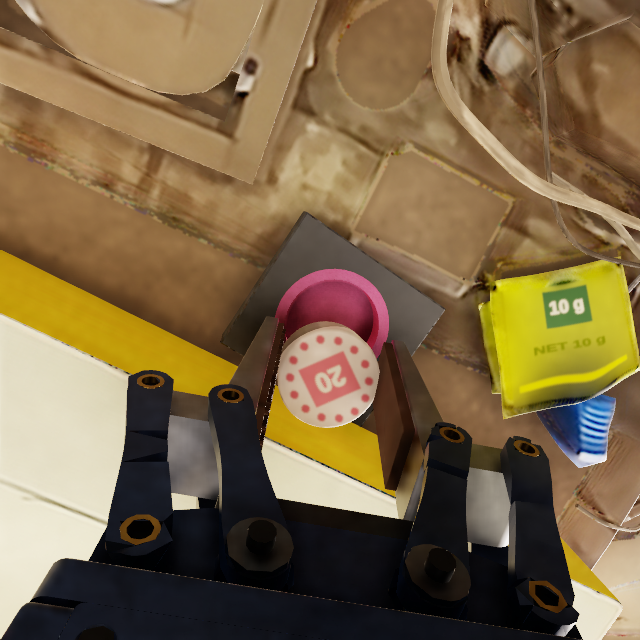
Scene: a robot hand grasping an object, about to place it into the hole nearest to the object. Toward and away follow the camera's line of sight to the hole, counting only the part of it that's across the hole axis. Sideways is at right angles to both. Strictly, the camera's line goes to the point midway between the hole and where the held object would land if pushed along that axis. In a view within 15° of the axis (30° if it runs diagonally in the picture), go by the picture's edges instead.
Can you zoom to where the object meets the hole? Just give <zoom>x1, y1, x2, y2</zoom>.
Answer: <zoom>170, 240, 450, 520</zoom>
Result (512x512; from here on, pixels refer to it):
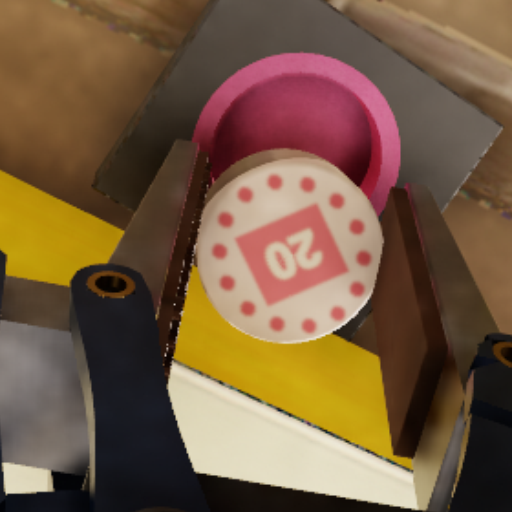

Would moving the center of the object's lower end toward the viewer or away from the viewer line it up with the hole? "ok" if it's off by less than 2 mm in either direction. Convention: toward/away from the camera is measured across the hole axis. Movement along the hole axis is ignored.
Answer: toward

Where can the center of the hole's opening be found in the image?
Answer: (296, 158)

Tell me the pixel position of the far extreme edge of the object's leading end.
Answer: (318, 306)

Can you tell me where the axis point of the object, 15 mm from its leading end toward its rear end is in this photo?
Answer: (291, 254)

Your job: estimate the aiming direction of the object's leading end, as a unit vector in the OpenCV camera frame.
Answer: [-0.11, -0.16, 0.98]

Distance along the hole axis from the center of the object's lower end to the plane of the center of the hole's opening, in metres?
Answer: 0.0091 m

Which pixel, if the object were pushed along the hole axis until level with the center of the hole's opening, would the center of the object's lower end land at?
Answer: (276, 220)
